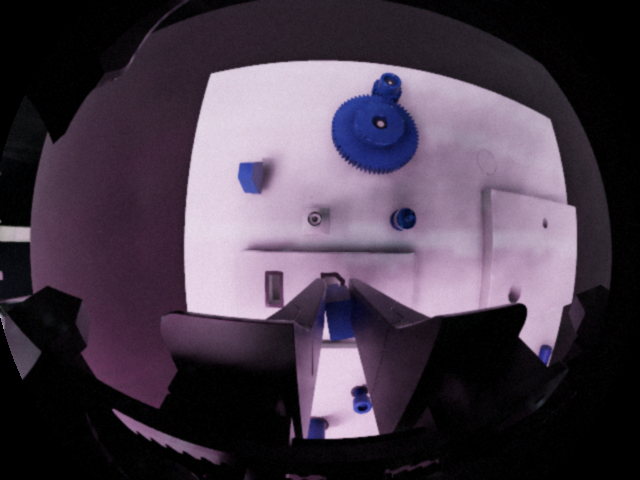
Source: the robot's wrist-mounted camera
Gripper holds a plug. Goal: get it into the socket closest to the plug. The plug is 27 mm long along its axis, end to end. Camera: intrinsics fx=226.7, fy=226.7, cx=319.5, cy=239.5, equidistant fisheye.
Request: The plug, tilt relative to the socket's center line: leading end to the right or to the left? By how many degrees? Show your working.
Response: Leading end at (335, 297)
20 mm back along its center line: (339, 314)
If it were straight, that would be at (337, 307)
The difference has a component of 1.5 px to the right
At about 2.07 px/mm, that's 1.5 / 2.07 = 0.7 mm
Its rear end leans asin(0.7 / 20) = 2° that way, so its leading end points to the left
Answer: 2° left

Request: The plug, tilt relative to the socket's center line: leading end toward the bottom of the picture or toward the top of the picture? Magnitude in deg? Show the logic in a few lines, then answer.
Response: Leading end at (335, 297)
20 mm back along its center line: (339, 314)
If it were straight, that would be at (337, 307)
The difference has a component of 7.3 px toward the bottom of the picture
At about 1.95 px/mm, that's 7.3 / 1.95 = 3.7 mm
Its rear end leans asin(3.7 / 20) = 11° that way, so its leading end points toward the top of the picture
Answer: 11° up
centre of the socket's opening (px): (332, 291)
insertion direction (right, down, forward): [0.03, 0.01, 1.00]
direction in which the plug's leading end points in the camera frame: [-0.01, -0.18, 0.98]
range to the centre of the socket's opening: 14.5 cm

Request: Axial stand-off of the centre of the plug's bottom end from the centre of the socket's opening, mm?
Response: Unclear from nearly end-on: probably 12 to 28 mm. A look from the side would settle it.
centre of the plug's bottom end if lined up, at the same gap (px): (333, 297)
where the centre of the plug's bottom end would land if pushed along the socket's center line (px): (334, 291)
